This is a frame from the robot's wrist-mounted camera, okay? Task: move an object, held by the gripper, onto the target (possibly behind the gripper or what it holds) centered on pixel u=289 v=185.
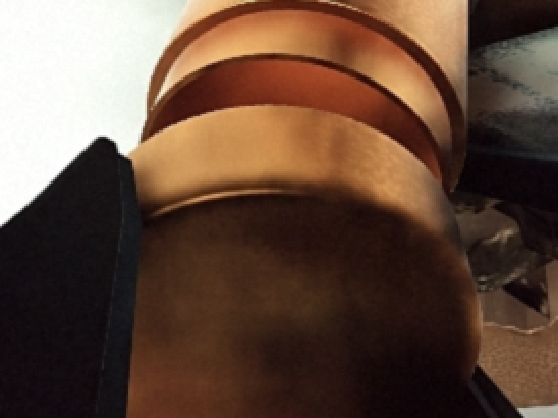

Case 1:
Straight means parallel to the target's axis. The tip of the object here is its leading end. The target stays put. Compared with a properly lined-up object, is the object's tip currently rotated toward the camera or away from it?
The tip is rotated 6° away from the camera.

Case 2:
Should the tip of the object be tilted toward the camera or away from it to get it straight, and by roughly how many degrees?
Toward the camera, 6°

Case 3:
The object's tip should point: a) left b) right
b

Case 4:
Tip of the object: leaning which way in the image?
Left
